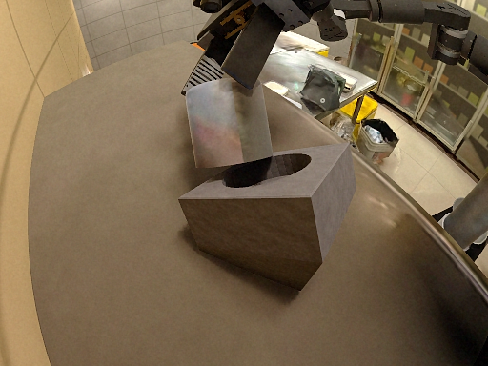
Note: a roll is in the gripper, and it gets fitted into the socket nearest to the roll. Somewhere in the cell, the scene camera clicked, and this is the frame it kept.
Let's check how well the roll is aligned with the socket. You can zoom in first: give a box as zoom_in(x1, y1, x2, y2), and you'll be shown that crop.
zoom_in(130, 10, 360, 240)
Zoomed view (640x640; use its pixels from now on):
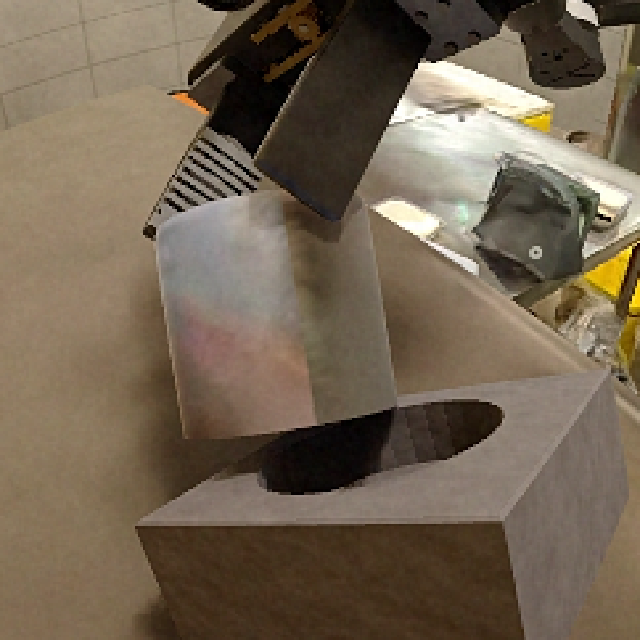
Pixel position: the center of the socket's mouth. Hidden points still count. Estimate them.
(378, 441)
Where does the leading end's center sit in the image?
(290, 418)
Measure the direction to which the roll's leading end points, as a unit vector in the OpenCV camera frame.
[0.15, 0.97, 0.18]
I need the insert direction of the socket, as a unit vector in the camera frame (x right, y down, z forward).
[0.29, 0.92, 0.28]
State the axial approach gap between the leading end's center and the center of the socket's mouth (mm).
5.2 mm
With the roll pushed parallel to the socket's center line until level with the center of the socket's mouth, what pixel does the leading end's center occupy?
(296, 437)
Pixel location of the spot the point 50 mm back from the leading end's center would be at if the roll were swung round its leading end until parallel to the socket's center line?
(233, 233)
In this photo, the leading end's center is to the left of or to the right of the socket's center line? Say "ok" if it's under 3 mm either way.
Left
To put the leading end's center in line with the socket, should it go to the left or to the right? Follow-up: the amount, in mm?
Right, 18.6 mm
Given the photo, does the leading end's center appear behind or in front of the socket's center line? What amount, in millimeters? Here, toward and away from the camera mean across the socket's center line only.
Hard to tell from this view: probably between 20.0 mm behind and 30.0 mm behind. I'd look again from closer, or from another side.
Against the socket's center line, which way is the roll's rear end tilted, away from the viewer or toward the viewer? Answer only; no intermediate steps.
Away
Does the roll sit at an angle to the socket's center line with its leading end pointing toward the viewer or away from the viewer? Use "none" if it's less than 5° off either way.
Toward
